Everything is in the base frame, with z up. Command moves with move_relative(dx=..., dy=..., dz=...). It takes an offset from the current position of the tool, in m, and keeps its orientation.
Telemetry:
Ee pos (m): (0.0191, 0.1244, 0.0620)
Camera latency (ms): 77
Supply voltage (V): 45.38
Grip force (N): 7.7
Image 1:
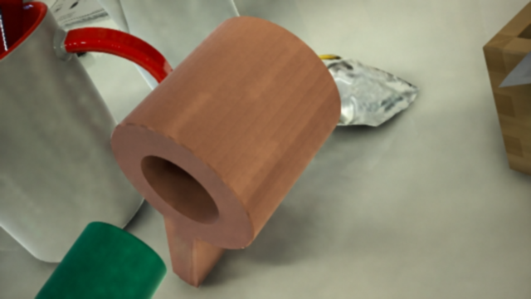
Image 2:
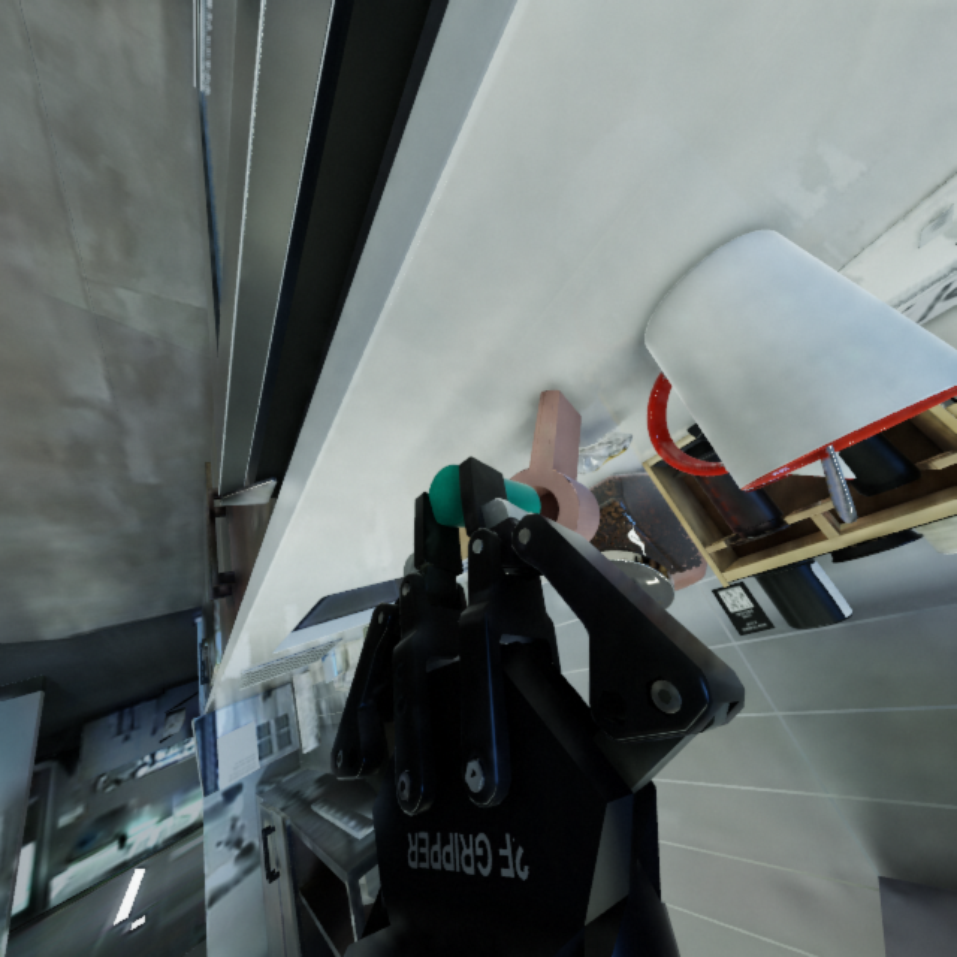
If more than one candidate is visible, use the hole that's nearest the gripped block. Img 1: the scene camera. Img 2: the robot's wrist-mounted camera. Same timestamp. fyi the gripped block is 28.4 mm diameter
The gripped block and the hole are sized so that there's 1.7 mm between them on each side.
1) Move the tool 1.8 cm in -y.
move_relative(dx=0.0000, dy=-0.0180, dz=0.0000)
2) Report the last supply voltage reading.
45.38 V
